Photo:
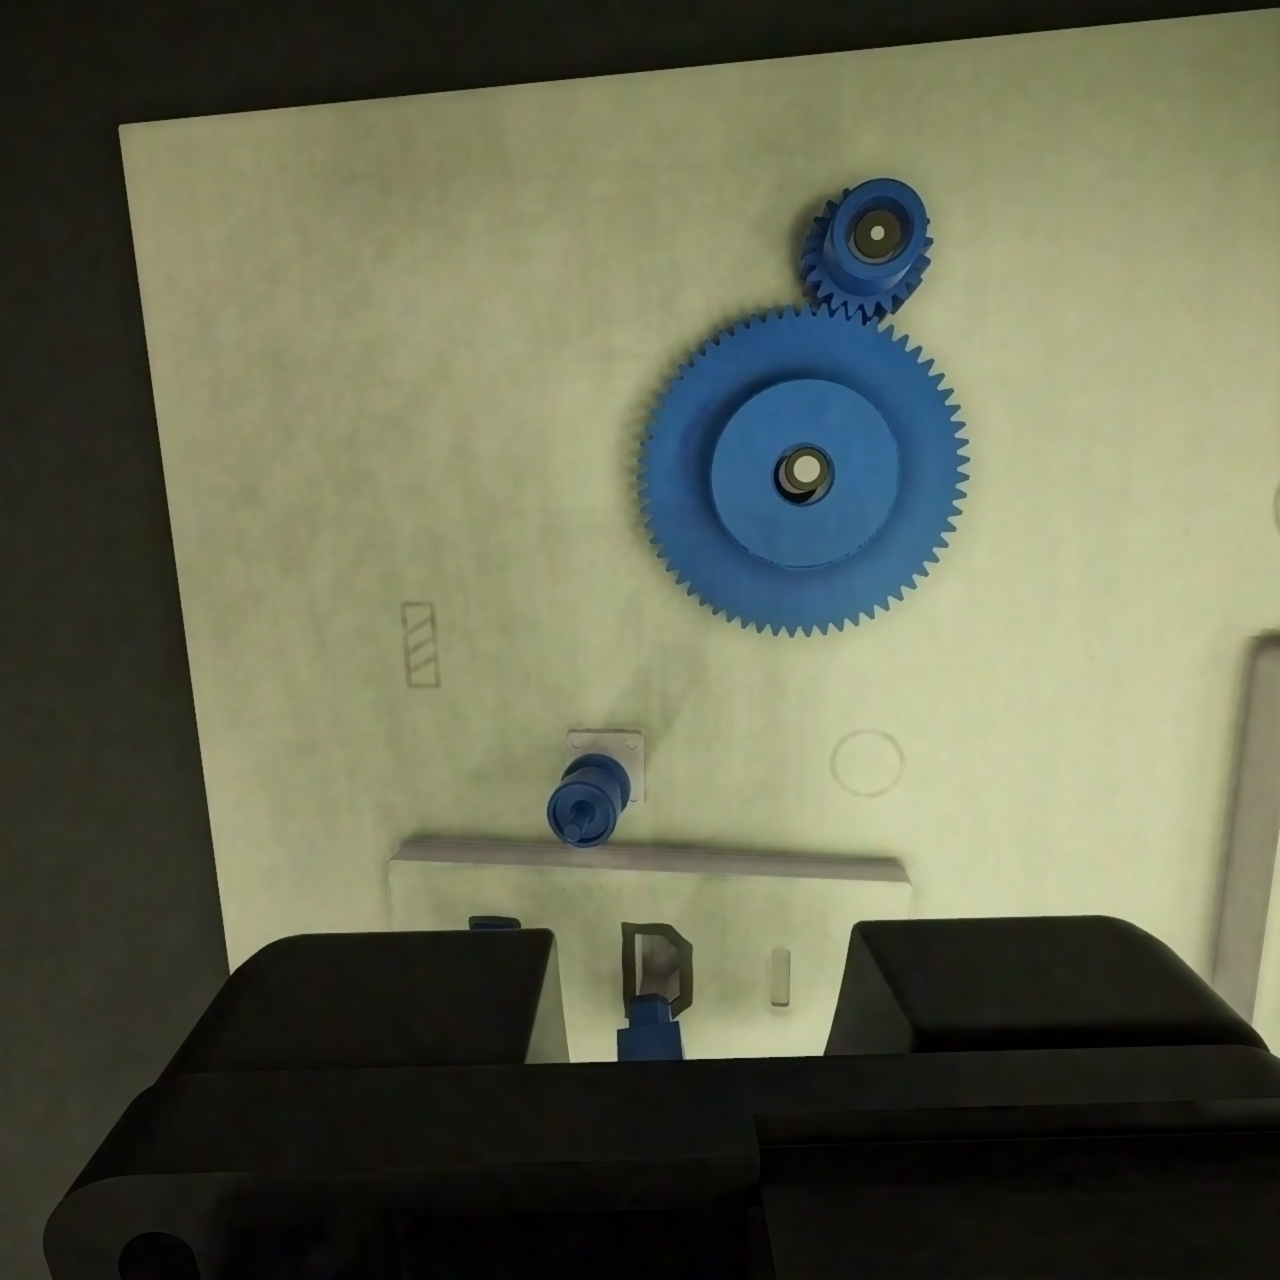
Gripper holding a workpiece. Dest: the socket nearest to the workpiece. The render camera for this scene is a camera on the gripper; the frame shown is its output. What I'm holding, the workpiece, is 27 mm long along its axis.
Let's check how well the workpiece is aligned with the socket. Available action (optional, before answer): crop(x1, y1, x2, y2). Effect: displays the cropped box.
crop(550, 920, 750, 1120)
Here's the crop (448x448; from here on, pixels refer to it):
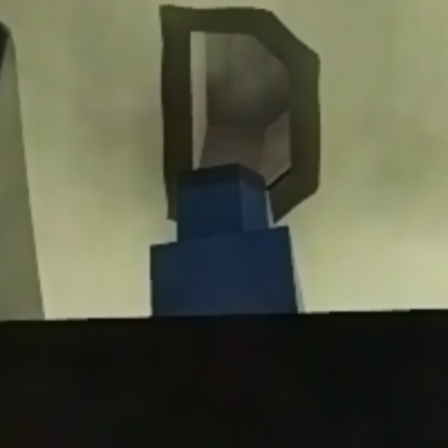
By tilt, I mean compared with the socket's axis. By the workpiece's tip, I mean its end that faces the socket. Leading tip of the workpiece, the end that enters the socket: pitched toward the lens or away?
Toward the lens
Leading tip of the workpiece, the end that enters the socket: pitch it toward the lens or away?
Away
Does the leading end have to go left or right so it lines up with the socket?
left
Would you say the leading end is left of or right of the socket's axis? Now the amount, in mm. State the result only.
right, 1.1 mm
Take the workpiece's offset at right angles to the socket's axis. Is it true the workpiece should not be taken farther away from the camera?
Yes
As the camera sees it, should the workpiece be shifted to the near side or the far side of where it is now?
the near side
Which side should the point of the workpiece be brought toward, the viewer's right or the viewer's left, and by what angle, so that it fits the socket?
The viewer's right, 9.7°
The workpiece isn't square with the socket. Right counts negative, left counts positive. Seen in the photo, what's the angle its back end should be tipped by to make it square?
9.7°
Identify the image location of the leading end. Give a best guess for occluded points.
(233, 235)
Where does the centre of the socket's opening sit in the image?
(240, 119)
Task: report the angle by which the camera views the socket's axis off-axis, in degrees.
35.3 deg
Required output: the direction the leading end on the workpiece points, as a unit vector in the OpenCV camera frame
[-0.03, -0.29, 0.96]
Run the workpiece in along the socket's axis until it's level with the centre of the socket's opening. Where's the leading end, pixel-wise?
(243, 170)
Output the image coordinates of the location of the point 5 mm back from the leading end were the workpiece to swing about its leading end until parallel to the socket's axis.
(227, 272)
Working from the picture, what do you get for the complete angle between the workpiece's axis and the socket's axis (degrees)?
11.2 deg
